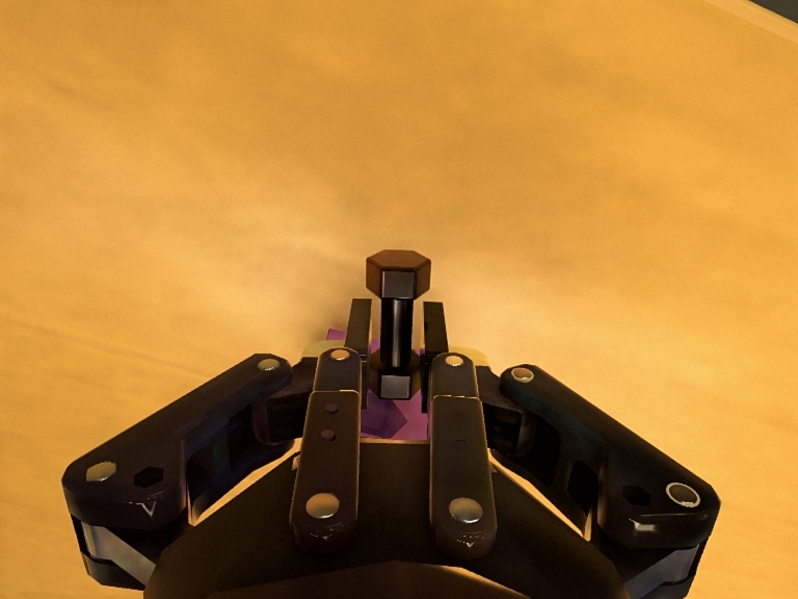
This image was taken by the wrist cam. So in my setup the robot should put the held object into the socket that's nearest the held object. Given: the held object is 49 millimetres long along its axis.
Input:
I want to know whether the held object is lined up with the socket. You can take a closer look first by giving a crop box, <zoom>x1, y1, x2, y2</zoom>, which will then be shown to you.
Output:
<zoom>200, 230, 520, 550</zoom>
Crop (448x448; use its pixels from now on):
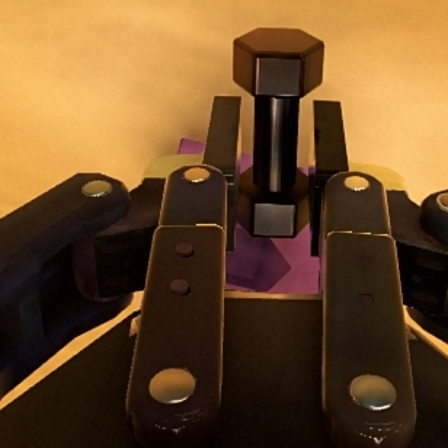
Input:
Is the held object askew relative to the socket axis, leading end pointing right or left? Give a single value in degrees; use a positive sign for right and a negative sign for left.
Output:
15
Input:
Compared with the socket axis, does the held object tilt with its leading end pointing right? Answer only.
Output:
yes
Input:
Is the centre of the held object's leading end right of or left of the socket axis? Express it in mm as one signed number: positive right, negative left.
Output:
5
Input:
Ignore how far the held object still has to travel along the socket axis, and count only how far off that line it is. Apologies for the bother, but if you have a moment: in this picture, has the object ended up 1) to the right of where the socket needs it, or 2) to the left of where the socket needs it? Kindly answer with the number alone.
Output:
1
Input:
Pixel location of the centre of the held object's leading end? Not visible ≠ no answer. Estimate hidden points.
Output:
[272, 220]
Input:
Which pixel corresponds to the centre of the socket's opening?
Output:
[241, 256]
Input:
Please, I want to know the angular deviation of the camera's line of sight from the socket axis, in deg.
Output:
54
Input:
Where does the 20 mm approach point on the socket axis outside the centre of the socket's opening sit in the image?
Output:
[262, 194]
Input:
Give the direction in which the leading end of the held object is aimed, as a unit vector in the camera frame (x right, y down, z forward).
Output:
[-0.03, 0.92, 0.40]
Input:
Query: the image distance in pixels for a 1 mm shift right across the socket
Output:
3.8
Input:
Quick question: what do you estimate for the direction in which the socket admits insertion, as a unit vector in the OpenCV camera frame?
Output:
[-0.28, 0.87, 0.41]
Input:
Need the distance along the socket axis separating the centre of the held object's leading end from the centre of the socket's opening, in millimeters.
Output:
14
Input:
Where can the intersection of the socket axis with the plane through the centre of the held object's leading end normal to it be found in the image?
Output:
[255, 214]
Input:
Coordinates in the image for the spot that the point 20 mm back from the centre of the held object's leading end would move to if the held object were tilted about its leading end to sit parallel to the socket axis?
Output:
[295, 155]
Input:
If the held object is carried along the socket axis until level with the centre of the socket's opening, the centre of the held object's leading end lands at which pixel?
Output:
[258, 262]
